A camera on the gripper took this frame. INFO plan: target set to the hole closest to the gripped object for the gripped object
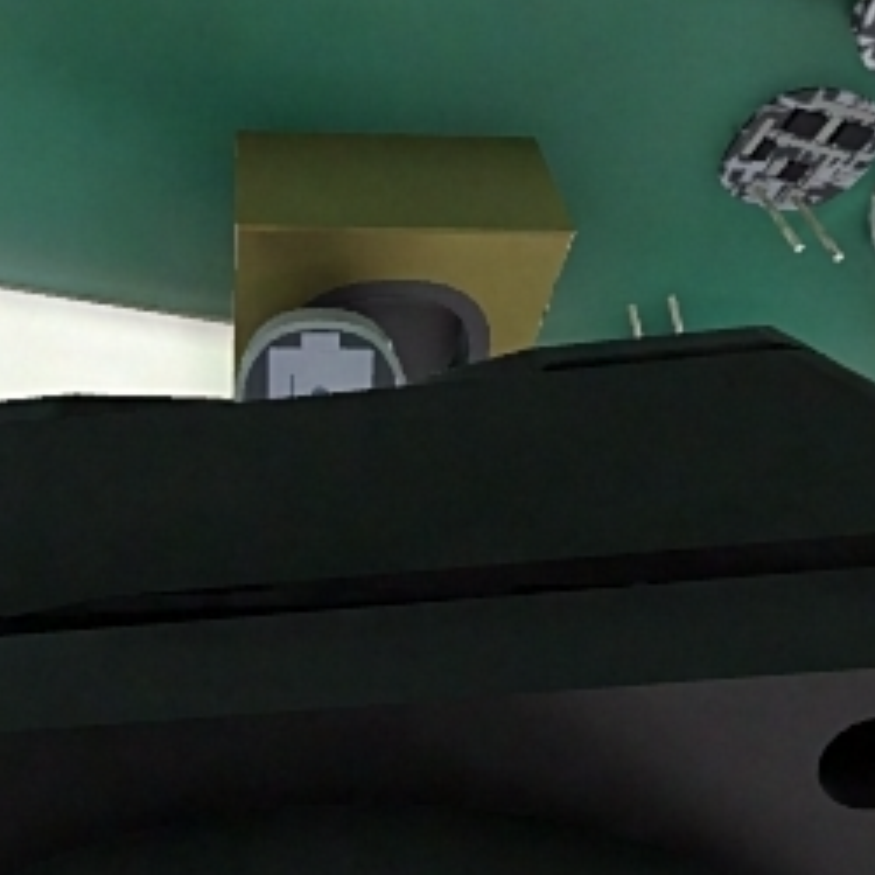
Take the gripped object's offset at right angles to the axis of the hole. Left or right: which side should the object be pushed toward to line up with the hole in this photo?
right
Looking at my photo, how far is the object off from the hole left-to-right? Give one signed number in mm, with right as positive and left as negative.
-11 mm
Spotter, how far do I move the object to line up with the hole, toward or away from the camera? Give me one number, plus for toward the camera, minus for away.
-6 mm
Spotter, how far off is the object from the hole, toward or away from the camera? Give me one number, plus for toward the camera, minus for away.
+6 mm
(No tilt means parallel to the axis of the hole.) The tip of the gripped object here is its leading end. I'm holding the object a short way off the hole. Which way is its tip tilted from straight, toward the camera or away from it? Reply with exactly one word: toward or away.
away
